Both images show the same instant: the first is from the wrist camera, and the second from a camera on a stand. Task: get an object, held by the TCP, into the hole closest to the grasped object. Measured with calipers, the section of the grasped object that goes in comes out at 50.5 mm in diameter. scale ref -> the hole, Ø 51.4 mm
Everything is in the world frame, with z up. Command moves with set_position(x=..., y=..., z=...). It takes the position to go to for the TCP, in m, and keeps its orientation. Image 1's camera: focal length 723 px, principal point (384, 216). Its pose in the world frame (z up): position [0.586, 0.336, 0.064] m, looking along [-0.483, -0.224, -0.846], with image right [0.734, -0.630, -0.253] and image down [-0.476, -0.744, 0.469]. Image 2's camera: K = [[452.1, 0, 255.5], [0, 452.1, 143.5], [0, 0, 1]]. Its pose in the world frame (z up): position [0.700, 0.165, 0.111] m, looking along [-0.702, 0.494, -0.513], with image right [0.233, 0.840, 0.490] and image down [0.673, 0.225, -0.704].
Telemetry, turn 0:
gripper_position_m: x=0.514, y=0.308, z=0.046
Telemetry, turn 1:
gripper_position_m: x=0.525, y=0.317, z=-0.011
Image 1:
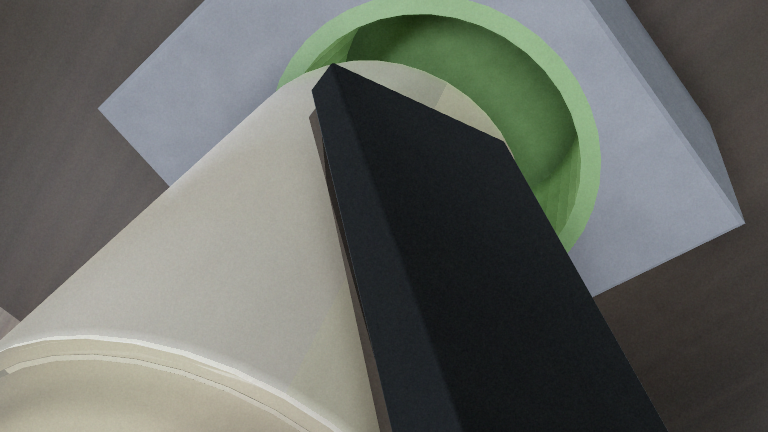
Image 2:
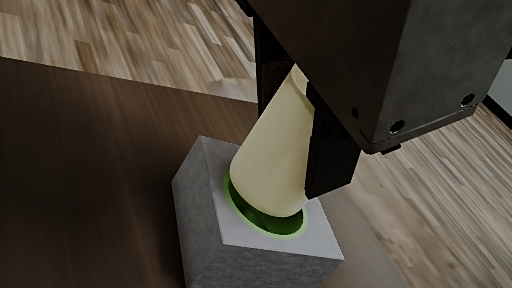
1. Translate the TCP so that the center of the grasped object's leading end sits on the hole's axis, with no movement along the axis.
set_position(x=0.534, y=0.317, z=-0.011)
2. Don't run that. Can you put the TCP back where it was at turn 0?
set_position(x=0.514, y=0.308, z=0.046)
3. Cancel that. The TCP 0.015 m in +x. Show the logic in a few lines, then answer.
Now at x=0.525, y=0.317, z=-0.011
Move by x=0.015, y=0.000, z=0.000
x: 0.525 + 0.015 = 0.540
y: 0.317 + 0.000 = 0.317
z: -0.011 + 0.000 = -0.011
Answer: set_position(x=0.540, y=0.317, z=-0.011)
